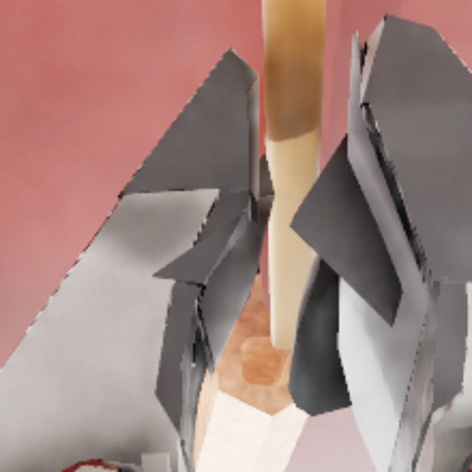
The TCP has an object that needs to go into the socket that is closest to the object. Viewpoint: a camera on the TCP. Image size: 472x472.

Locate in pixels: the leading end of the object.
[291, 332]
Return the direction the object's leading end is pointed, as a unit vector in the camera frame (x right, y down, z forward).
[-0.04, 0.51, 0.86]
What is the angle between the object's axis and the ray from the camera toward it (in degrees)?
19.1°
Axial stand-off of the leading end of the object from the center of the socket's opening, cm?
0.30 cm
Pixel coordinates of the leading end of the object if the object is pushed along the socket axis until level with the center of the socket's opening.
[288, 340]
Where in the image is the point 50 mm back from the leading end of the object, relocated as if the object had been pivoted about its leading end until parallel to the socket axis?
[348, 171]
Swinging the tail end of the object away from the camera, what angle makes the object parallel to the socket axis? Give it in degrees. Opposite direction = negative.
8.1
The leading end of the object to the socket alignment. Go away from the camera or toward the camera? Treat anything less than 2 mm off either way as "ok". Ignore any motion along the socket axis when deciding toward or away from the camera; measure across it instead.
Toward
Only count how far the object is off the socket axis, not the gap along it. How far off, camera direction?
4.7 mm too far from the camera.
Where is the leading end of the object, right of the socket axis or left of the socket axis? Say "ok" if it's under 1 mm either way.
Right
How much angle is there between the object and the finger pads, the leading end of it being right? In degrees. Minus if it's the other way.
-0.4
